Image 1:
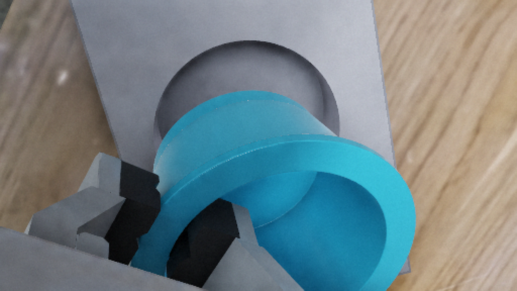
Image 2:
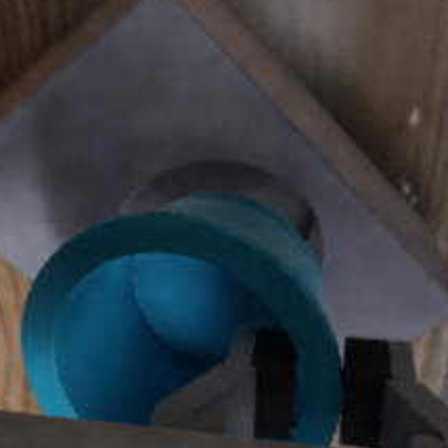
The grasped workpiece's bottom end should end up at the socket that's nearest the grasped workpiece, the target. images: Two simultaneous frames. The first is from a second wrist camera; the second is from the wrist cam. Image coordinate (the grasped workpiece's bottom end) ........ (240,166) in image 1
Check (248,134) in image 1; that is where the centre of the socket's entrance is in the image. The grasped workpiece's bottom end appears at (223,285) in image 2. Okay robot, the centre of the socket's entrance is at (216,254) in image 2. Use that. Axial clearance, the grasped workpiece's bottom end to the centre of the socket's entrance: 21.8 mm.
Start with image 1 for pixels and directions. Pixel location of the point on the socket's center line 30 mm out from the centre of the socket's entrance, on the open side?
(258,165)
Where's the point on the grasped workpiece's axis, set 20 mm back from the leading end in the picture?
(257,207)
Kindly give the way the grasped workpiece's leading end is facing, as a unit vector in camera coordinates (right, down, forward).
[-0.26, -0.55, 0.79]
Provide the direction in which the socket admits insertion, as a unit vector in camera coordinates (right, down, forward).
[-0.12, -0.33, 0.94]
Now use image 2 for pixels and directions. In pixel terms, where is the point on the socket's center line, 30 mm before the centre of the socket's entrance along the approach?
(214,319)
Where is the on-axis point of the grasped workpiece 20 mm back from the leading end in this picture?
(202,322)
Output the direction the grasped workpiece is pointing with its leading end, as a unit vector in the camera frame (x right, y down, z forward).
[0.25, -0.30, 0.92]
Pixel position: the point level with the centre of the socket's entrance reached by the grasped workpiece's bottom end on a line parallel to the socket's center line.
(224,240)
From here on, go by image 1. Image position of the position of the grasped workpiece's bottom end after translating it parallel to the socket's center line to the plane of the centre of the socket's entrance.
(235,144)
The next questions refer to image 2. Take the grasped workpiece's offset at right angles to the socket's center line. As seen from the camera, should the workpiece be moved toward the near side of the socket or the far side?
far
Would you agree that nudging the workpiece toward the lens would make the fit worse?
Yes
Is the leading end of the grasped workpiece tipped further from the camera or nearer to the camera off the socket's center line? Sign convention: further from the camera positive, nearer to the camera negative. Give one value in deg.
9.0
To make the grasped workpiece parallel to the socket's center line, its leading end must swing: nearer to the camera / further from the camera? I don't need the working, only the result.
nearer
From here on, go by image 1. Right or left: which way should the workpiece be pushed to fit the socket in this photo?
It should be pushed to the right.
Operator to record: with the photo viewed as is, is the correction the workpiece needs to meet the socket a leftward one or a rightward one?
Rightward
